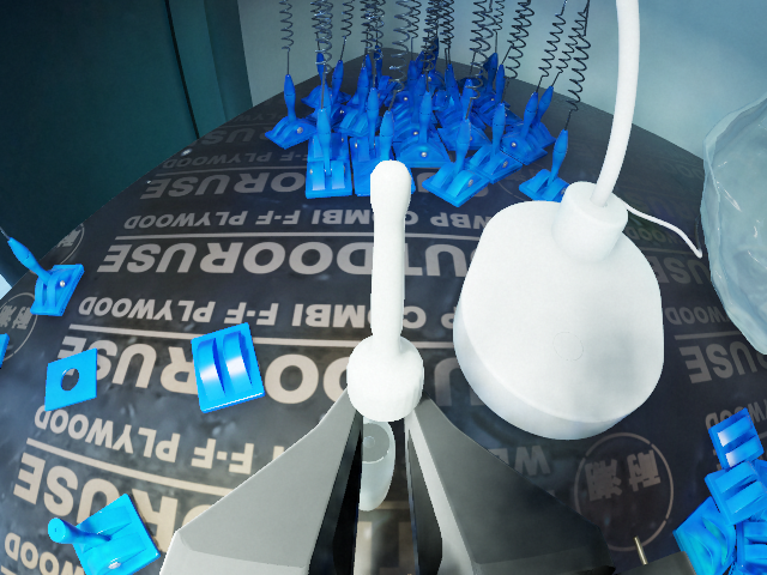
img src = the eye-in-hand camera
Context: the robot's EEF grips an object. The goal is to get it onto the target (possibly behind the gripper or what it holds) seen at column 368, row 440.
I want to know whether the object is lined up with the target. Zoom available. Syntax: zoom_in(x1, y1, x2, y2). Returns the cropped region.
zoom_in(290, 280, 490, 480)
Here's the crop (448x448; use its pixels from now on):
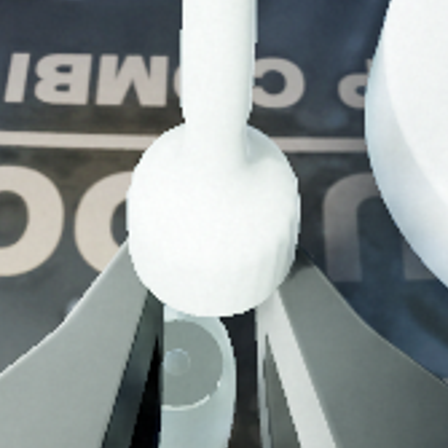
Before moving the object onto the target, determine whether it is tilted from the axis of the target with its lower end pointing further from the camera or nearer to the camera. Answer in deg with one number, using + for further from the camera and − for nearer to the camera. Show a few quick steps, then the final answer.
Lower end at (212, 241)
30 mm back along its center line: (217, 75)
If it were straight, that would be at (223, 85)
The difference has a component of 9.8 px further from the camera
At about 10.31 px/mm, that's 9.8 / 10.31 = 1.0 mm
Its tail end leans asin(1.0 / 30) = 2° that way, so its lower end points nearer to the camera
So: -2
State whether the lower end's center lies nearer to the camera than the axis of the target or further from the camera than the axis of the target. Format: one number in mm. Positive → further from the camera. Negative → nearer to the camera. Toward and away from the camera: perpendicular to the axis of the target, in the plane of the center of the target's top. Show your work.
Lower end at (212, 241), target at (176, 359)
Gap along the axis ≈ 35.1 mm
Pushed straight on, it lands at (205, 338)
Its miss has a component of 21.4 px further from the camera
Scale that way ≈ 6.51 px/mm
Offset = 21.4 / 6.51 = 3.3 mm
So: 3.3
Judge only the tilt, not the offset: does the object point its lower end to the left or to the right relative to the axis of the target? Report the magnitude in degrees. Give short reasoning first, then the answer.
Lower end at (212, 241)
30 mm back along its center line: (217, 75)
If it were straight, that would be at (223, 85)
The difference has a component of 5.8 px to the left
At about 12.57 px/mm, that's 5.8 / 12.57 = 0.5 mm
Its tail end leans asin(0.5 / 30) = 1° that way, so its lower end points to the right
So: right, 1°
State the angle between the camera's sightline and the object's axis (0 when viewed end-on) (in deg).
26°
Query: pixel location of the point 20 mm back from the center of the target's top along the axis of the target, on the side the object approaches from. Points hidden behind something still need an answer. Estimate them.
(175, 314)
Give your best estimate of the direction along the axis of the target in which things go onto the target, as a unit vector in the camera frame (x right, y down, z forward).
[-0.02, 0.63, 0.78]
